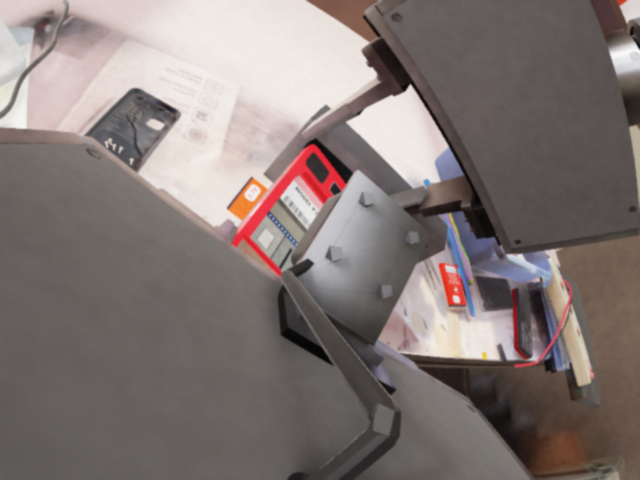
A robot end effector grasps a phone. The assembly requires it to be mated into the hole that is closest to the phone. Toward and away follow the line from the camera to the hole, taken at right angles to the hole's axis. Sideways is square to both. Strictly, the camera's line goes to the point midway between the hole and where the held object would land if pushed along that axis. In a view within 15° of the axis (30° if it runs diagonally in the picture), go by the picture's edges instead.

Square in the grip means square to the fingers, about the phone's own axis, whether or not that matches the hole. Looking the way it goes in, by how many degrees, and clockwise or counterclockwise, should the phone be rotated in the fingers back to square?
It should be rotated 13° counterclockwise back to square.
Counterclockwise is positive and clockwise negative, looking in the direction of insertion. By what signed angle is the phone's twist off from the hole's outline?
-12°
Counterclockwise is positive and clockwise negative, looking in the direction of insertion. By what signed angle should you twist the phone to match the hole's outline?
+12°
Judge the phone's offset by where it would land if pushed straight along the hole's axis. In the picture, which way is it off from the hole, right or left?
left
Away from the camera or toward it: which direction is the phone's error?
Away from the camera.
